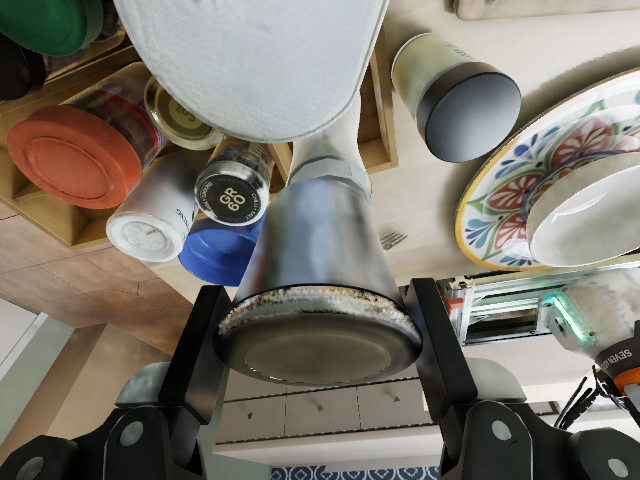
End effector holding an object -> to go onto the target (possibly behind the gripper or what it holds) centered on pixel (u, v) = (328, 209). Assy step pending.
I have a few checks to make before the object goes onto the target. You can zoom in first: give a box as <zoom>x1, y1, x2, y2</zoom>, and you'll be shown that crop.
<zoom>180, 110, 500, 430</zoom>
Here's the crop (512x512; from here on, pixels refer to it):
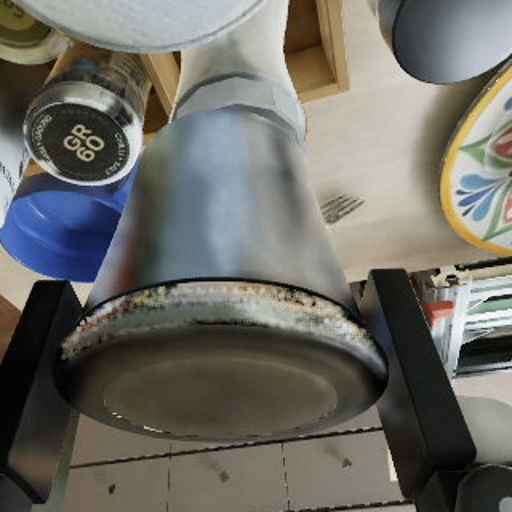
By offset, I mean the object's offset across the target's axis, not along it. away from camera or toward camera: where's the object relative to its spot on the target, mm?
toward camera, 5.6 mm
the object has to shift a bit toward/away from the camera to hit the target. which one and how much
away, 5.6 mm
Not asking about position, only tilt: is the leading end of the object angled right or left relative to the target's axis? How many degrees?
right, 1.1 deg
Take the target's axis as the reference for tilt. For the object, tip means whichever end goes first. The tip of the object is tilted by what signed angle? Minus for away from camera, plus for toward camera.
+1.6°
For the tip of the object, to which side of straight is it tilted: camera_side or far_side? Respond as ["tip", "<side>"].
["tip", "camera_side"]
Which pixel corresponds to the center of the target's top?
[238, 158]
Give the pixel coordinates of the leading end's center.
[222, 177]
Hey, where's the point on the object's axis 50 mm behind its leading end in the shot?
[221, 340]
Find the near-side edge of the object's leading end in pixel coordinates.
[218, 108]
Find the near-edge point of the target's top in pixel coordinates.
[236, 99]
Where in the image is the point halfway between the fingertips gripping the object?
[220, 278]
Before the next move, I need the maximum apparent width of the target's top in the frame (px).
136 px
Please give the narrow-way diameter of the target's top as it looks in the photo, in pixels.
105 px
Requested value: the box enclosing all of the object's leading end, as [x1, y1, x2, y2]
[139, 108, 305, 230]
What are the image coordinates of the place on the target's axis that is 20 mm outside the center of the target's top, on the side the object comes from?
[240, 202]
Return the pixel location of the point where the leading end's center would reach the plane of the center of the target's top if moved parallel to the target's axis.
[221, 145]
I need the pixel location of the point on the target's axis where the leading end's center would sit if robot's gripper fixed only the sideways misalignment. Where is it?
[240, 191]
